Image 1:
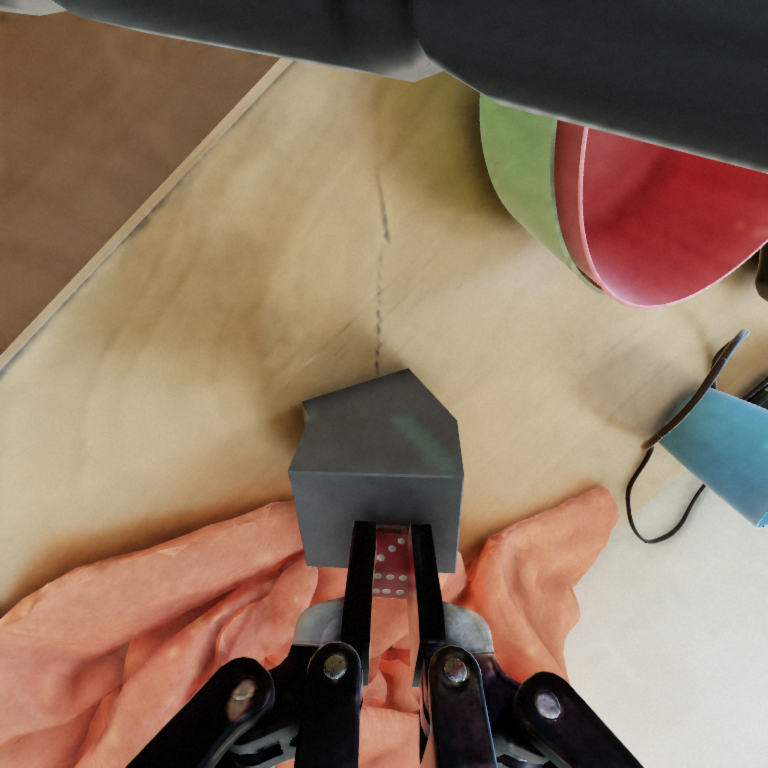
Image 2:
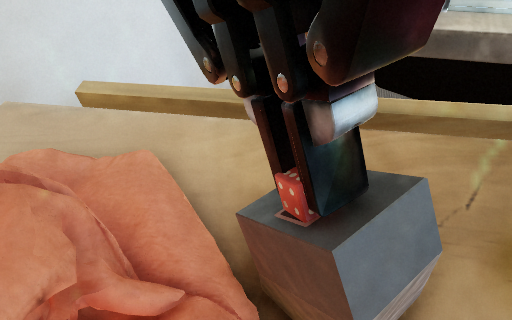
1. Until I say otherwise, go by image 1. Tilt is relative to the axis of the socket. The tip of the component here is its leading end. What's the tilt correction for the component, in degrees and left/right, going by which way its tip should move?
4° right

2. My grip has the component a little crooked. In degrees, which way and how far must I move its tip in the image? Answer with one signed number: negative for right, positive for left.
-4°

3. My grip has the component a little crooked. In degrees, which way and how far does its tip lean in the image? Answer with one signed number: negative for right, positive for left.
4°

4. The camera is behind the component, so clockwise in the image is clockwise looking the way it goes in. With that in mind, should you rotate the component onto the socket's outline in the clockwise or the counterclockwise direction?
Rotate it in the counterclockwise direction.

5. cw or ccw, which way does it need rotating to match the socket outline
ccw

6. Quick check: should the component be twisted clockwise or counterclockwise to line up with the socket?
counterclockwise

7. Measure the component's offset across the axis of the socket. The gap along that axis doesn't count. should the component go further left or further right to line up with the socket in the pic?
further left

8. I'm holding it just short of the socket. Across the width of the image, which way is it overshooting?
To the right.

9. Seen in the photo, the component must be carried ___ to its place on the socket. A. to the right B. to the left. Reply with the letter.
B
